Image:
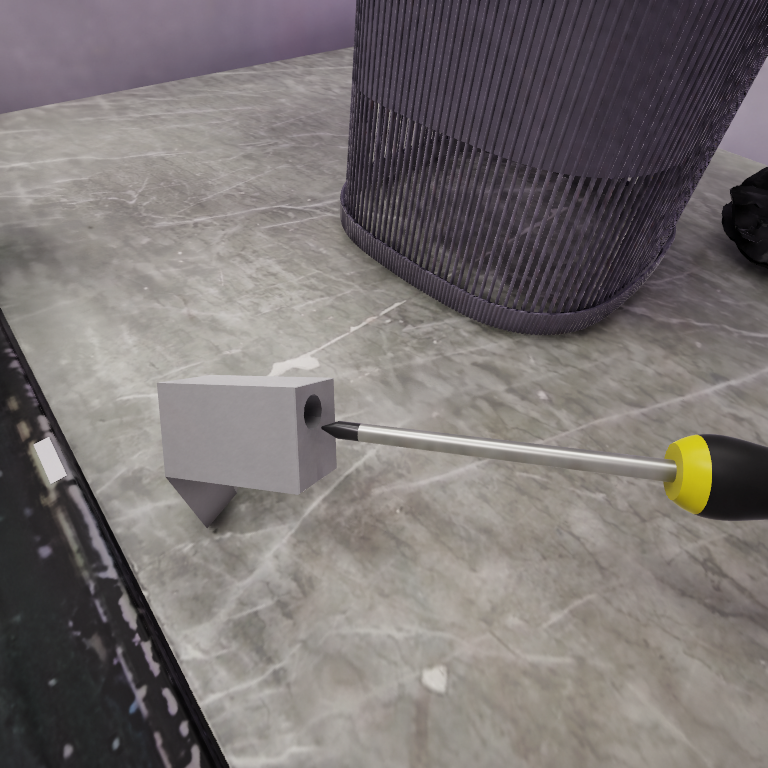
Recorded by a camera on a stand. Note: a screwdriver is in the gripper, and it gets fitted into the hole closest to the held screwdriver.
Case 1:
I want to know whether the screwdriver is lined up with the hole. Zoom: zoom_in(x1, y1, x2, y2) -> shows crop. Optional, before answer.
zoom_in(280, 370, 390, 480)
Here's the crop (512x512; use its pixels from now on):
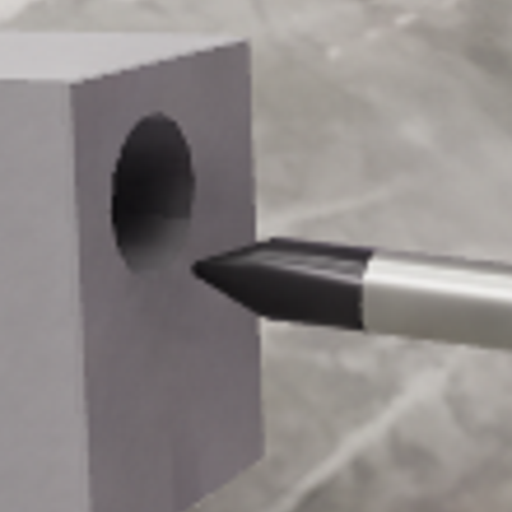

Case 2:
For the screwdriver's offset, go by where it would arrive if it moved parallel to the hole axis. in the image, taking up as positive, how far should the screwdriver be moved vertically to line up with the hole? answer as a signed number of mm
+5.0 mm

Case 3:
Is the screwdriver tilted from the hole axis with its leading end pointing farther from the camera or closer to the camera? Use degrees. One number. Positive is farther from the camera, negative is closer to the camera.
-3.3

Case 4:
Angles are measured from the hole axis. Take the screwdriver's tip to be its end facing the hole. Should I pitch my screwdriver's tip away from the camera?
Yes.

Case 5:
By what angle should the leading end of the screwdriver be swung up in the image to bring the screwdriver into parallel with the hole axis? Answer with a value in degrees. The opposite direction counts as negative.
-2.6

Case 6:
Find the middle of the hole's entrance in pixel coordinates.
(154, 196)

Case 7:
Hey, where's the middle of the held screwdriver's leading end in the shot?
(195, 268)

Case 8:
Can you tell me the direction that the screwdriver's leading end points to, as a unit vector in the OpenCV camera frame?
[-0.95, -0.08, 0.30]

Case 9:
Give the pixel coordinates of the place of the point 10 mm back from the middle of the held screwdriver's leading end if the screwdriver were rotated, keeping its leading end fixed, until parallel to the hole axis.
(321, 277)
